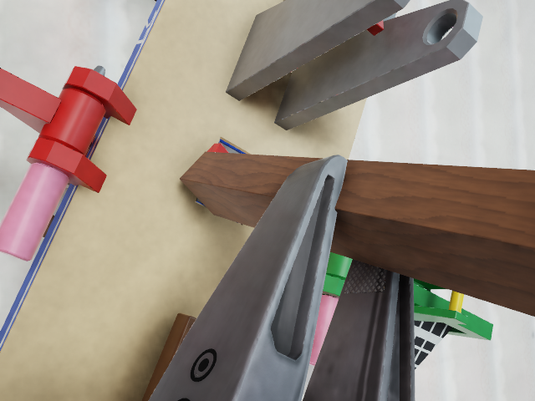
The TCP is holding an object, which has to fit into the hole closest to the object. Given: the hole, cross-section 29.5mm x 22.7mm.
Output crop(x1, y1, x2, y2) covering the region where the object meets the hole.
crop(80, 70, 310, 300)
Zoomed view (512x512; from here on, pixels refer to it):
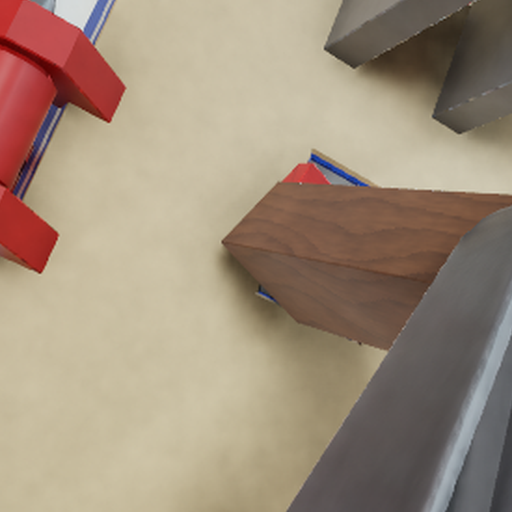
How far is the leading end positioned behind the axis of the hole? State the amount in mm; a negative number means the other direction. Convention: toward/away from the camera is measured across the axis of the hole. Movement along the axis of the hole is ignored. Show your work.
Leading end at [295, 240], hole at [336, 247]
Gap along the axis ≈ 6.1 mm
Pushed straight in, it lands at [281, 244]
Its miss has a component of 53.0 px toward the viewer
Scale that way ≈ 4.51 px/mm
Offset = 53.0 / 4.51 = 11.8 mm
So: -11.8
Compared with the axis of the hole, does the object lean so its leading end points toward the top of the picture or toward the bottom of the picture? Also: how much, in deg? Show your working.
Leading end at [295, 240]
30 mm back along its center line: [368, 252]
If it were straight, that would be at [375, 218]
The difference has a component of 31.3 px toward the bottom of the picture
At about 6.01 px/mm, that's 31.3 / 6.01 = 5.2 mm
Its rear end leans asin(5.2 / 30) = 10° that way, so its leading end points toward the top of the picture
So: 10° up
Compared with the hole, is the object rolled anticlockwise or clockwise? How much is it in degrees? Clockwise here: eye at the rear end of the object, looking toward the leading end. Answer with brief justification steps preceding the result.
Across its leading end, its midline runs from [256, 281] to [333, 199]
Matched to the hole, that would run from [270, 292] to [319, 188]
So it's rolled about 19° clockwise
So: 19° clockwise
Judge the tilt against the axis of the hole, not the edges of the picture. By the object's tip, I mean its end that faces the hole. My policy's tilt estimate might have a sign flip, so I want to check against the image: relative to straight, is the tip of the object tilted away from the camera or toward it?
The tip is tilted away from the camera.
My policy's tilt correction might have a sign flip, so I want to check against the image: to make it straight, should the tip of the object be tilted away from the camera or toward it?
The tip should be tilted toward the camera.
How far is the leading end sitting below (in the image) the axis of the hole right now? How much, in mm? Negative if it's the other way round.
-3.3
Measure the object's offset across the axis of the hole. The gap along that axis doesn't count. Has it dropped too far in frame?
No
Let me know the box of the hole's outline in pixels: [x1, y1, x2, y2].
[257, 149, 409, 343]
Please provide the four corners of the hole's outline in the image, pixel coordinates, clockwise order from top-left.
[313, 149], [409, 205], [360, 343], [257, 293]
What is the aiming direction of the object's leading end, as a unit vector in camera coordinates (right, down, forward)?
[-0.50, -0.10, 0.86]
